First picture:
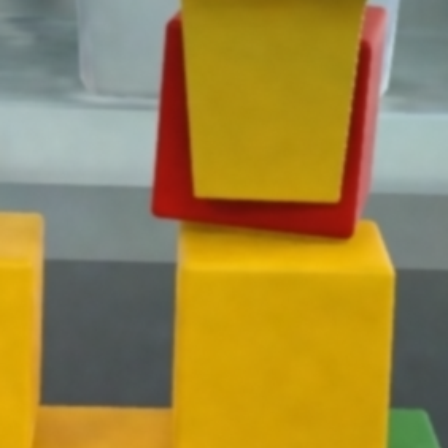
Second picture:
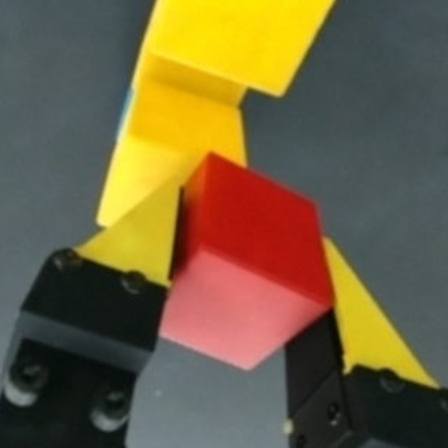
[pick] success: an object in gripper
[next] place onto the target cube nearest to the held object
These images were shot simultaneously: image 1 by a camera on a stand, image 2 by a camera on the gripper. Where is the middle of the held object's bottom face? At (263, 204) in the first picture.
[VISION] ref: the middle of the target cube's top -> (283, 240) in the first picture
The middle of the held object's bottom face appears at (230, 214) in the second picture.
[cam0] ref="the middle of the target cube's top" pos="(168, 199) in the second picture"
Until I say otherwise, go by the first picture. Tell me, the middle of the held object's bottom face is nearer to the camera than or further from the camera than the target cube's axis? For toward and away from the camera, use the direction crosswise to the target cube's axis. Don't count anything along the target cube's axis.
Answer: Further
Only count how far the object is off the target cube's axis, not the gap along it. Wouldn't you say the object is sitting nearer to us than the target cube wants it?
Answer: No
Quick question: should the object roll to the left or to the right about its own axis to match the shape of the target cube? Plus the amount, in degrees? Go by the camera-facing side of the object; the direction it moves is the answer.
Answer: Right, 10 degrees
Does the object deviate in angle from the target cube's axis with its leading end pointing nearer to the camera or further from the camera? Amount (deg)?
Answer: Further, 3 degrees
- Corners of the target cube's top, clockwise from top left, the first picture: (178, 213), (377, 219), (396, 268), (179, 263)
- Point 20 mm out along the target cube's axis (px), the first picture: (288, 105)
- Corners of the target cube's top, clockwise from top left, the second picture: (125, 133), (249, 171), (203, 254), (95, 225)
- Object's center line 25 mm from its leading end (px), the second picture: (228, 297)
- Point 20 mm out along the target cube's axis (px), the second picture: (163, 259)
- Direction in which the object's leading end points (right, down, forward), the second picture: [0.09, -0.62, 0.78]
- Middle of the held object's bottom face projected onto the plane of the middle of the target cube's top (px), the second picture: (230, 210)
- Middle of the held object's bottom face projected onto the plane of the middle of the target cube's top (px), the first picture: (263, 215)
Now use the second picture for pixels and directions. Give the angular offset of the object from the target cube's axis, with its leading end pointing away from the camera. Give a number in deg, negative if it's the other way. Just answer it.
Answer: -2
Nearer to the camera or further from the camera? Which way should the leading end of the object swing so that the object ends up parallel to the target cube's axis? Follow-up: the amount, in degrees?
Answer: Further, 2 degrees
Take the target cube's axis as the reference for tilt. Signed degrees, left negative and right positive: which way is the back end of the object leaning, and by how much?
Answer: -3°
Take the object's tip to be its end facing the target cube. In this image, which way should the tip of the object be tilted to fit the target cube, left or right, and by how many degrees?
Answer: Left, 3 degrees
